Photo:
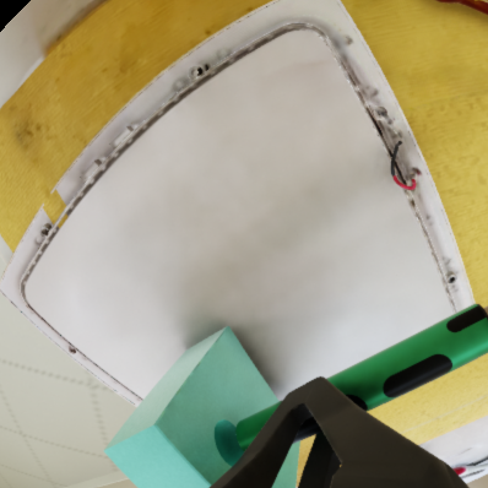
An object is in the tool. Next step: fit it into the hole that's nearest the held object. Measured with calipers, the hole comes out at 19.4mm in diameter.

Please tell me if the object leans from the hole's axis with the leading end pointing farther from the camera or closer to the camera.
farther
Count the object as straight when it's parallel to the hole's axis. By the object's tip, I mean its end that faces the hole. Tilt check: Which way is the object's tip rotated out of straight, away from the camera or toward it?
The tip is rotated 6° away from the camera.
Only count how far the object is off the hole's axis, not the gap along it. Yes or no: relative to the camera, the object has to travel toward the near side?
Yes
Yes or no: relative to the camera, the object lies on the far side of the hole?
Yes
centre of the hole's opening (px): (231, 443)
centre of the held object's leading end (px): (248, 439)
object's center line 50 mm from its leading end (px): (362, 387)
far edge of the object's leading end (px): (259, 434)
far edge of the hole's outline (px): (243, 438)
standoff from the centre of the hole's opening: 4.7 mm
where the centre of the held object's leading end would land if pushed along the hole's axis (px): (239, 443)
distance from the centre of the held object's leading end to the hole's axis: 6.0 mm
